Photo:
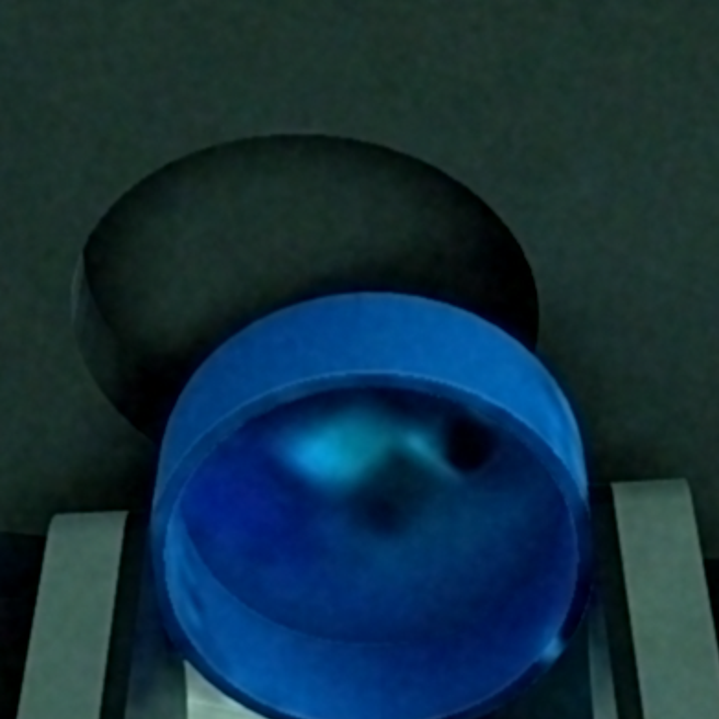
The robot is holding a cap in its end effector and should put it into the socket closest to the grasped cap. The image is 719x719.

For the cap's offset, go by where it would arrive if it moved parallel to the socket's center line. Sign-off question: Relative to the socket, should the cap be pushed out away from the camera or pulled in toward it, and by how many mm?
In toward the camera, 9.7 mm
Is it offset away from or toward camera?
Away
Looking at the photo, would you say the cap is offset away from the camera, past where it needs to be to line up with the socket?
Yes
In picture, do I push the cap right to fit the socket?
No
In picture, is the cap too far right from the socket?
Yes
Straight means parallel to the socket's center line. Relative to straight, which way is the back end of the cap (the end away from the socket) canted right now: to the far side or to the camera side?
Camera side
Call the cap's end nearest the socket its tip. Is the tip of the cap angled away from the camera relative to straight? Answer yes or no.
yes
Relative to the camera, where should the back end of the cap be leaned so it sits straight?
Away from the camera
